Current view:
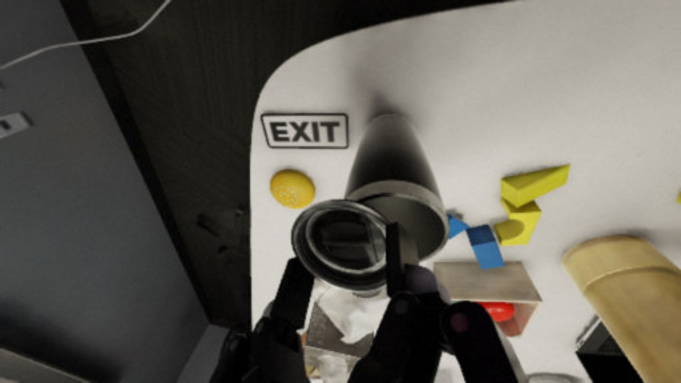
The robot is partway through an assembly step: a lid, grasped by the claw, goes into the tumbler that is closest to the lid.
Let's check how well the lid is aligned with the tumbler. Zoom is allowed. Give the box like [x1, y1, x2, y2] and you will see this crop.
[190, 70, 500, 380]
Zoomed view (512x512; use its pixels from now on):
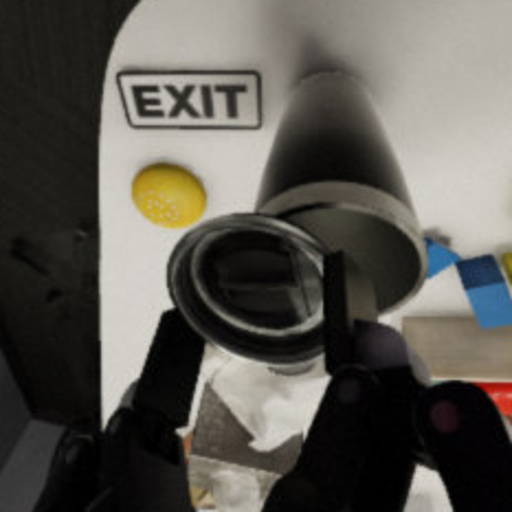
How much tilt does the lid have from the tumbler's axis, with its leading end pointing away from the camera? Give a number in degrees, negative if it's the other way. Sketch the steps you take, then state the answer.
Leading end at (261, 280)
10 mm back along its center line: (255, 298)
If it were straight, that would be at (258, 302)
The difference has a component of 2.8 px toward the camera
At about 1.62 px/mm, that's 2.8 / 1.62 = 1.7 mm
Its tail end leans asin(1.7 / 10) = 10° that way, so its leading end points away from the camera
Final answer: 10
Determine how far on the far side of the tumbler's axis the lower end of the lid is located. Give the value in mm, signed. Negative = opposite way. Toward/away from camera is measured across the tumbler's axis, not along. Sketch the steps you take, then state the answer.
Leading end at (261, 280), tumbler at (331, 271)
Gap along the axis ≈ 7.2 mm
Pushed straight in, it lands at (263, 266)
Its miss has a component of 1.6 px away from the camera
Scale that way ≈ 1.63 px/mm
Offset = 1.6 / 1.63 = 1.0 mm
Final answer: 1.0
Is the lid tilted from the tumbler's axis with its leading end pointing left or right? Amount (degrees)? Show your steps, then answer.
Leading end at (261, 280)
10 mm back along its center line: (255, 298)
If it were straight, that would be at (258, 302)
The difference has a component of 3.0 px left
At about 2.68 px/mm, that's 3.0 / 2.68 = 1.1 mm
Its tail end leans asin(1.1 / 10) = 6° that way, so its leading end points right
Final answer: 6° right
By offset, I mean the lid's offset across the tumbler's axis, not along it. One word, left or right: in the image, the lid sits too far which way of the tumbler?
left
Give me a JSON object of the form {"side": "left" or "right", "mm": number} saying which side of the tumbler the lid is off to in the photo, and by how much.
{"side": "left", "mm": 27.2}
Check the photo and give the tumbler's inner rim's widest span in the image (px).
170
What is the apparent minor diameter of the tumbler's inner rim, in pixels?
110
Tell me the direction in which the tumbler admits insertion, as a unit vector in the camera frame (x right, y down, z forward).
[0.15, -0.63, 0.76]
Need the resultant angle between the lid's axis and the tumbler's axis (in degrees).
12
